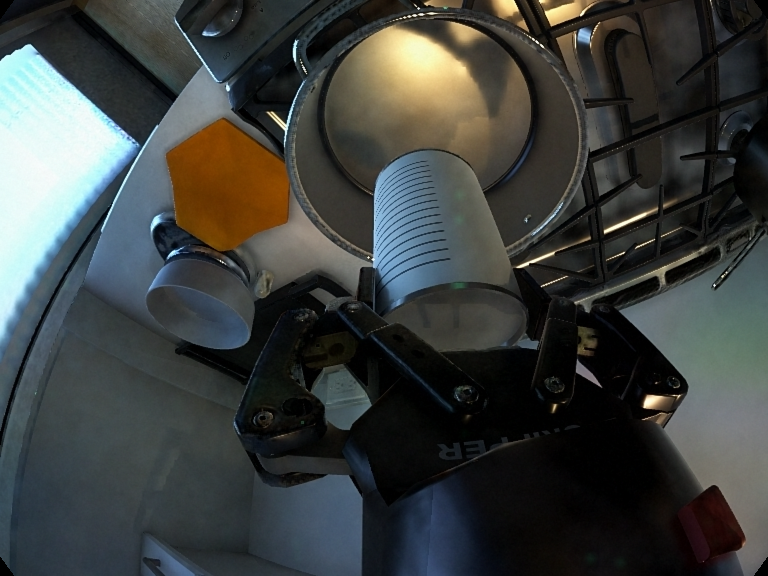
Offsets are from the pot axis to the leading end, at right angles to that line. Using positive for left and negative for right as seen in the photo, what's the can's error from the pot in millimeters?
+15.5 mm
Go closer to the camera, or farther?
Closer.
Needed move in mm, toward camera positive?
10.9 mm
